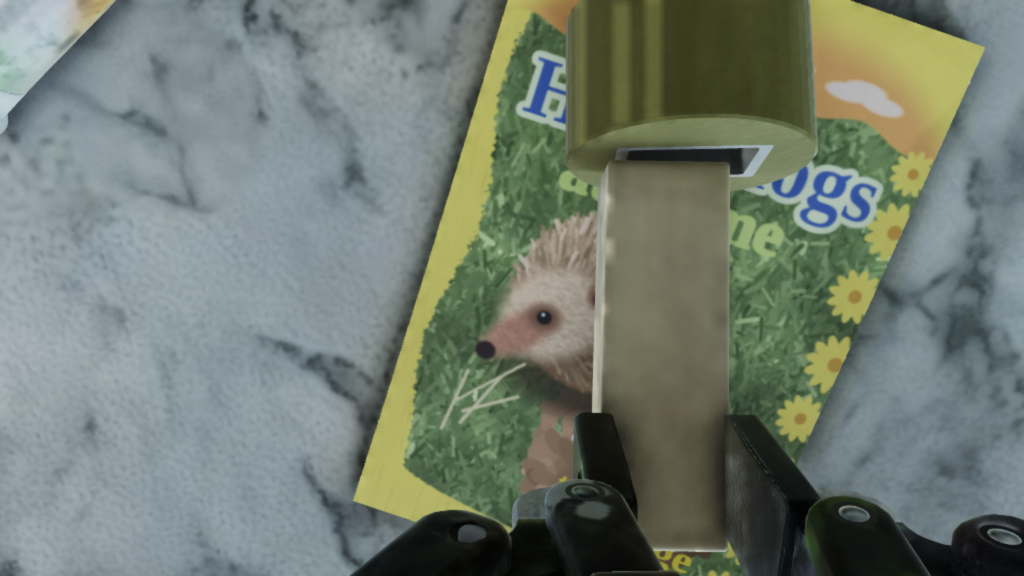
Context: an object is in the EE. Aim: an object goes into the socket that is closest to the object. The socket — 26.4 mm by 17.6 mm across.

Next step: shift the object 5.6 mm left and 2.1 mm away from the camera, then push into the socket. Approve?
No. That move goes the wrong way. Roll the object 6° counterclockwise, as seen from its rear end. Move the object 5.6 mm right and 2.1 mm away from the camera. Then slide it straight in.
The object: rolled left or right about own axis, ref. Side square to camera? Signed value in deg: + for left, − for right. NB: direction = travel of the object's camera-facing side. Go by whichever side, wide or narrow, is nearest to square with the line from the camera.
-12
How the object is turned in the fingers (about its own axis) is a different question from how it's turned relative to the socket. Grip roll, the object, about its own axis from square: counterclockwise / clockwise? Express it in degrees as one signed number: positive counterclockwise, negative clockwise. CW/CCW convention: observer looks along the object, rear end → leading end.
-1
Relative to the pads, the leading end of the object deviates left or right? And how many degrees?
0°
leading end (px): (661, 171)
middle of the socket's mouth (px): (688, 162)
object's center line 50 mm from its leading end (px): (664, 411)
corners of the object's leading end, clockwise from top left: (608, 157), (730, 161), (709, 184), (597, 181)
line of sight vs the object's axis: 73°
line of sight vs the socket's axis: 72°
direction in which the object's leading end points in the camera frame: [0.02, -0.99, 0.17]
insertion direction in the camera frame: [0.01, -0.98, 0.18]
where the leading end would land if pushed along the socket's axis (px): (661, 160)
